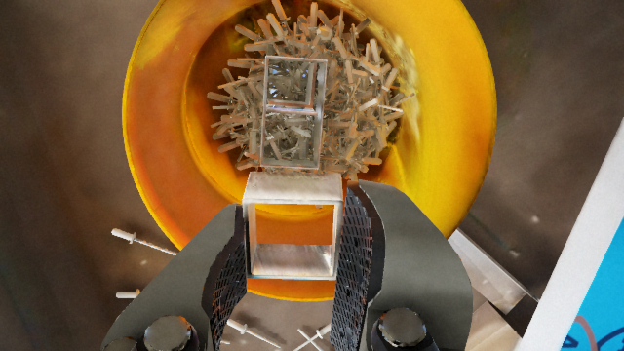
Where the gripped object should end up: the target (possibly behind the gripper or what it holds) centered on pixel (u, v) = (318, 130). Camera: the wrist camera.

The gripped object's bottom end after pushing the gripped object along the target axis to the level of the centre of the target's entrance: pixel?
(290, 196)
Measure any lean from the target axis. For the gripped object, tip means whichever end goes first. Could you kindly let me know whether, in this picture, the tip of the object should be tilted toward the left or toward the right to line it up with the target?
The tip should be tilted toward the left.
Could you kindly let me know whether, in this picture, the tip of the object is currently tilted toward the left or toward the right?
The tip is tilted toward the right.
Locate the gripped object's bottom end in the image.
(294, 211)
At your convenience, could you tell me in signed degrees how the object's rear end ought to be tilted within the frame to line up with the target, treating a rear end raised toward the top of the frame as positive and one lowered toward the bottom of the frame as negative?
+17°
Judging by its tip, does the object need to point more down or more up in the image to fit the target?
down
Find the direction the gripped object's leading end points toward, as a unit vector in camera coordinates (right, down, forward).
[0.01, -0.49, 0.87]
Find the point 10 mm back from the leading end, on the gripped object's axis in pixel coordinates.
(293, 232)
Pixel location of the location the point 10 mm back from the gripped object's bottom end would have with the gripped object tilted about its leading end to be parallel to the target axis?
(297, 223)
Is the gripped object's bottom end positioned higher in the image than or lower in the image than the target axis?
Lower
